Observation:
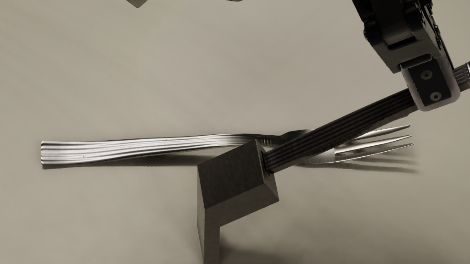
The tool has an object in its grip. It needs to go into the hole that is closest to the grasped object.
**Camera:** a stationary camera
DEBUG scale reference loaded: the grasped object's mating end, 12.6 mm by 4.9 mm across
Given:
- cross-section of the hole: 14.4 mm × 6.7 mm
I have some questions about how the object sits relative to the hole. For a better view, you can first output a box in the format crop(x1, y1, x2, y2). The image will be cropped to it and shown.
crop(240, 100, 350, 210)
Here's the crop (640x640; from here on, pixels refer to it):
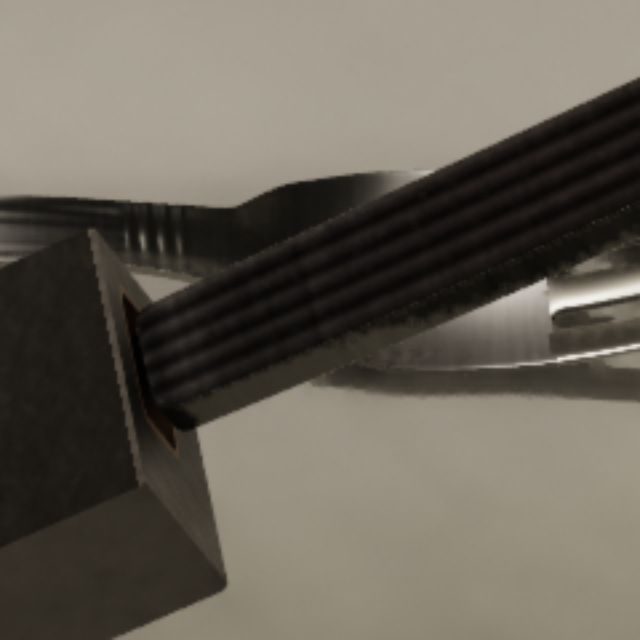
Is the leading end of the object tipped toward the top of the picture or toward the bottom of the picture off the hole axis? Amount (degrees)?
0°
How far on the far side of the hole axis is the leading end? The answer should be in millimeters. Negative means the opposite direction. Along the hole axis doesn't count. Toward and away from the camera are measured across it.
-4
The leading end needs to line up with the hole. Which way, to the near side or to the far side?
far side
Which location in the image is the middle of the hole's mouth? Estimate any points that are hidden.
(149, 371)
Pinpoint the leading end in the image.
(154, 374)
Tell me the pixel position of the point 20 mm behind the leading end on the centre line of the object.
(363, 281)
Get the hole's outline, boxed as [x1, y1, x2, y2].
[120, 288, 179, 455]
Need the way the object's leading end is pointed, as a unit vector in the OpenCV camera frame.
[-0.88, 0.40, 0.26]
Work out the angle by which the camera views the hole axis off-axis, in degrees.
76
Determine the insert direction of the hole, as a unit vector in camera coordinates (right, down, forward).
[-0.88, 0.40, 0.25]
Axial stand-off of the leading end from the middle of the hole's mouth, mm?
1 mm
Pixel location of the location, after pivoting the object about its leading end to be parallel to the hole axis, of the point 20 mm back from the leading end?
(364, 281)
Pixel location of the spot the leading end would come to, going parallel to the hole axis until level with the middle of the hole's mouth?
(140, 380)
